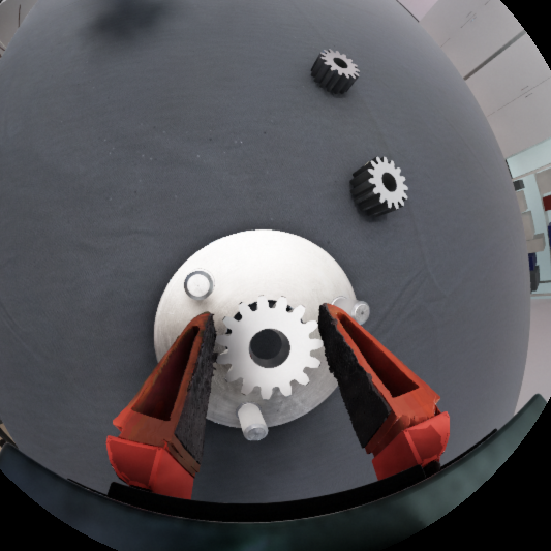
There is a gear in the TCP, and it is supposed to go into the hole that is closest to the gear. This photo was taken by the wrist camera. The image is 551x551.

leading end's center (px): [266, 344]
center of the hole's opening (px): [266, 340]
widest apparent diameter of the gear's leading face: 87 px
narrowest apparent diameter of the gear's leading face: 83 px
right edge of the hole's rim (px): [305, 336]
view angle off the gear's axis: 5°
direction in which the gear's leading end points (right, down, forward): [0.02, 0.39, 0.92]
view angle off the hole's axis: 22°
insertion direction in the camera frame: [-0.17, 0.16, 0.97]
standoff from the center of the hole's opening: 0.030 m
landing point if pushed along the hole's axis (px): [254, 329]

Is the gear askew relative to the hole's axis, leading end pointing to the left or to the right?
right

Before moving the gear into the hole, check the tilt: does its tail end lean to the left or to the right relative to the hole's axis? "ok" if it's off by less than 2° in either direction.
left

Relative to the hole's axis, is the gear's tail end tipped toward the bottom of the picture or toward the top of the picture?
up

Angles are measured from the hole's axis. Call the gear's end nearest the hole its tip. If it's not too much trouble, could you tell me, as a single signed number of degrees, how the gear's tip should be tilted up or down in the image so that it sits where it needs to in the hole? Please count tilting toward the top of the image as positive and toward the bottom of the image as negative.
+14°

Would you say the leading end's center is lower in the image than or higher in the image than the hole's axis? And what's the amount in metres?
0.007 m higher
